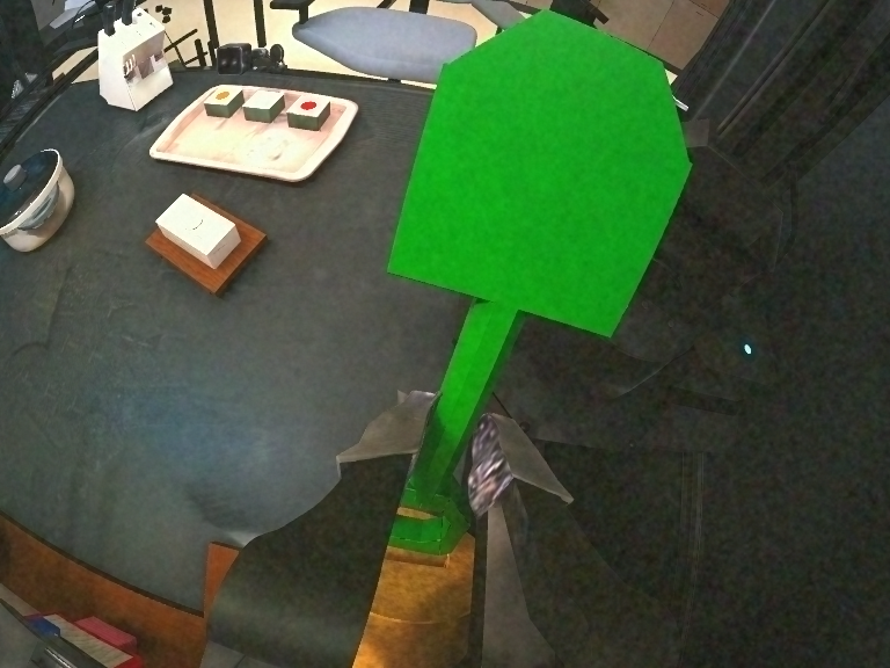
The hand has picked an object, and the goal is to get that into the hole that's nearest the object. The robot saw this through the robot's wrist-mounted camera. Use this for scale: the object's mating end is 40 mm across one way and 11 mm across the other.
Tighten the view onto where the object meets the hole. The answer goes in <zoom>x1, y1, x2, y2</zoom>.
<zoom>220, 258, 630, 668</zoom>
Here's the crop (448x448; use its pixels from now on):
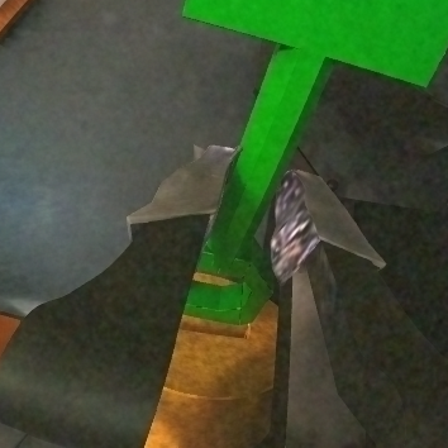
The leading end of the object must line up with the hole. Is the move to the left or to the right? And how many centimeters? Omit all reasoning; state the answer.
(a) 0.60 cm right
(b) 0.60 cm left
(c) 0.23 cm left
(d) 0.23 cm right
d
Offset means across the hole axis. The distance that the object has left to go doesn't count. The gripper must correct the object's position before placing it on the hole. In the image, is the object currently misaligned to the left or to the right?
To the left
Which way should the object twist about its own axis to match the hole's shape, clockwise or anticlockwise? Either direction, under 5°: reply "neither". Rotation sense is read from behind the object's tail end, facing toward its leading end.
neither
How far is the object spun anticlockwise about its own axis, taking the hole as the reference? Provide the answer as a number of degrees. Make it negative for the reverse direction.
-1.1
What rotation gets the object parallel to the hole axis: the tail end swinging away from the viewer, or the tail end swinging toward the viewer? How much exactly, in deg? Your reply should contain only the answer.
26.2° away
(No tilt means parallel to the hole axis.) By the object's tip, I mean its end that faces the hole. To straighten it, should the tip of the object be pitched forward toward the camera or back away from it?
The tip should be pitched forward toward the camera.
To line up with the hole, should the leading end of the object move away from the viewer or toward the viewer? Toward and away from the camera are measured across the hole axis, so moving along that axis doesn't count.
away
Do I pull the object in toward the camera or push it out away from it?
Push it out away from the camera, 5.0 mm.
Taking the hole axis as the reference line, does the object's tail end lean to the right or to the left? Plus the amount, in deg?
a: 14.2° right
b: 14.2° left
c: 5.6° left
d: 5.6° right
d
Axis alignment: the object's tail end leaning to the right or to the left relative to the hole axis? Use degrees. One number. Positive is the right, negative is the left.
5.6
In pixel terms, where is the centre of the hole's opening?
[200, 323]
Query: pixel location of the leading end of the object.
[198, 305]
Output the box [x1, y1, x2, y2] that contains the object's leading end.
[149, 282, 244, 326]
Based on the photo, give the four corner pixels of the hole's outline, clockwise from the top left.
[151, 306], [249, 321], [252, 339], [147, 323]
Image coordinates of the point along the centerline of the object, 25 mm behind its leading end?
[213, 272]
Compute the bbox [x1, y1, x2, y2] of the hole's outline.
[147, 306, 252, 339]
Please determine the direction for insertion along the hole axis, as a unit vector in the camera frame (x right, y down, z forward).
[-0.22, 0.97, 0.08]
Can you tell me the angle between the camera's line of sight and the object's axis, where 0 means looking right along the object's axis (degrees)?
29.2
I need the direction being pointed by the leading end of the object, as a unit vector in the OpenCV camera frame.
[-0.27, 0.82, 0.51]
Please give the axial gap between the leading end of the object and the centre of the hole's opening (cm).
1.23
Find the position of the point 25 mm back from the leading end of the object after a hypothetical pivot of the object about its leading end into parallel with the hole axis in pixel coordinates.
[211, 249]
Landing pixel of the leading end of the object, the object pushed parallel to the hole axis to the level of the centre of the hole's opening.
[193, 329]
